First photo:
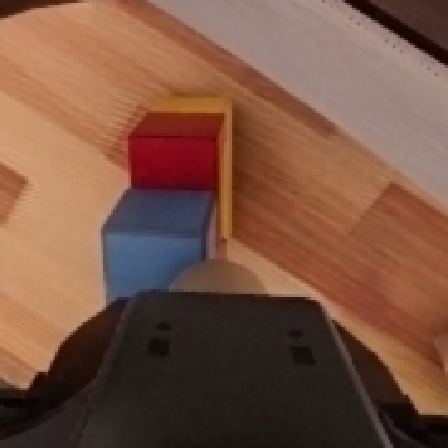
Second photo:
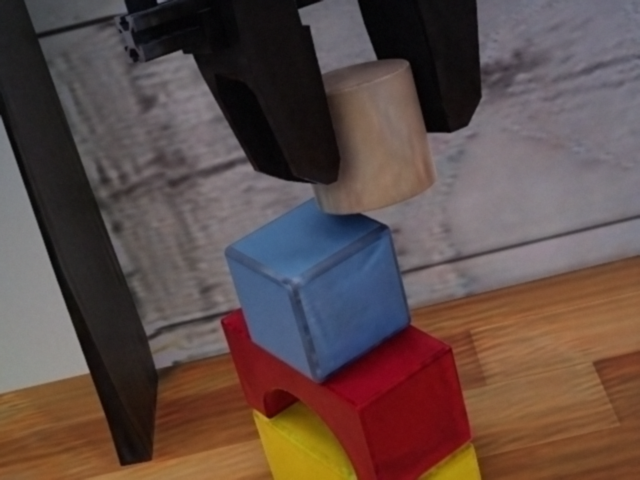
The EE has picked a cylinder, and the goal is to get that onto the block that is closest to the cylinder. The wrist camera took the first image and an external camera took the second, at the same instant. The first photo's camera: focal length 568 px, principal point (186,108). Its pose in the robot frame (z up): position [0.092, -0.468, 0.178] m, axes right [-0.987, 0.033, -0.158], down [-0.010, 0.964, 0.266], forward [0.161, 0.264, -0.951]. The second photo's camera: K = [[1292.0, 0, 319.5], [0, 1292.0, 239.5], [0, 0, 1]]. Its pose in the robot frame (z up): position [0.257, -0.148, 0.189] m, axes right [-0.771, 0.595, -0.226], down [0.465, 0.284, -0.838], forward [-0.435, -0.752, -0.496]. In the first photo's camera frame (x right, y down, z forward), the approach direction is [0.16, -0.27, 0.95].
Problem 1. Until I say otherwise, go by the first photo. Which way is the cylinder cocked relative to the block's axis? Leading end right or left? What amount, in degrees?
Left, 3 degrees

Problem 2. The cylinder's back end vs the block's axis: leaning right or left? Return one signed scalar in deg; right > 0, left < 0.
3

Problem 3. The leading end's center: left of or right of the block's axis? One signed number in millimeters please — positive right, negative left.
19.6

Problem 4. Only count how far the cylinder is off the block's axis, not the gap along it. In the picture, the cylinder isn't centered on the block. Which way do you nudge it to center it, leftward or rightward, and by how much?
Leftward, 19.6 mm

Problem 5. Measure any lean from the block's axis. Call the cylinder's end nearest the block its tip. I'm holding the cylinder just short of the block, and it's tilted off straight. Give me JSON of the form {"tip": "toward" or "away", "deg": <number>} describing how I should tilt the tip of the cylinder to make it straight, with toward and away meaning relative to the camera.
{"tip": "toward", "deg": 13}

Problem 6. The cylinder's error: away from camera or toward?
Away from the camera.

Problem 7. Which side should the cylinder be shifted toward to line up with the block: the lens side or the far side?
the lens side

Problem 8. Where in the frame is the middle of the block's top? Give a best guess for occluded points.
(153,277)

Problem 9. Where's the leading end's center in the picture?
(218,310)

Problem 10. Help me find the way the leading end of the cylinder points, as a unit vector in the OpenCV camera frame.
[0.05, -0.07, 1.00]

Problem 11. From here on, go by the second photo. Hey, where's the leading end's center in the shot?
(377,193)

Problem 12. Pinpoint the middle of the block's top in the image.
(304,235)

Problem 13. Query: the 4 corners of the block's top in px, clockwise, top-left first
(220,247), (318,191), (391,223), (289,285)

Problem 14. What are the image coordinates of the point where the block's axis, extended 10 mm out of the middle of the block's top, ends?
(294,199)

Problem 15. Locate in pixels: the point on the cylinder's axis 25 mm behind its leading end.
(351,92)

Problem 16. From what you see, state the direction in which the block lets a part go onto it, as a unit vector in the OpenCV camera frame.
[0.23, 0.84, 0.50]

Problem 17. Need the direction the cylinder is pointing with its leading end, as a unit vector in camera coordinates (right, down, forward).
[0.25, 0.92, 0.28]

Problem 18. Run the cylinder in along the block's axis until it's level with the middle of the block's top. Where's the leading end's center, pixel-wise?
(380,207)

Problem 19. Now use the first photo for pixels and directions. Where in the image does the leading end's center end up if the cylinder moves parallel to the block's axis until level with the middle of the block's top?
(219,302)
